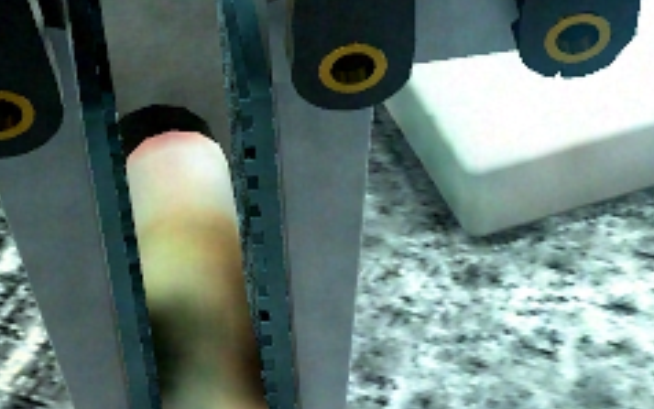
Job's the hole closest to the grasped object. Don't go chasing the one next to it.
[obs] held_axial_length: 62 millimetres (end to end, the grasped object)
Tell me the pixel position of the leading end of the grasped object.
[174, 163]

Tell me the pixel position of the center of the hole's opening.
[159, 150]

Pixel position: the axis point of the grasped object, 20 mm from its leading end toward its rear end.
[193, 276]

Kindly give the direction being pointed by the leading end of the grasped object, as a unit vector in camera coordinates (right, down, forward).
[-0.19, -0.71, 0.68]

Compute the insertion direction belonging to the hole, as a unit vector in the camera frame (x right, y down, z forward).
[-0.18, -0.65, 0.74]

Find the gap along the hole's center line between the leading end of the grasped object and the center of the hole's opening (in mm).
4.0

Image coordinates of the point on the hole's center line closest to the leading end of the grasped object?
[162, 169]

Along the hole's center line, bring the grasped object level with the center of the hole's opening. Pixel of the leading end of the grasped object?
[171, 143]

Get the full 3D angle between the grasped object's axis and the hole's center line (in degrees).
5
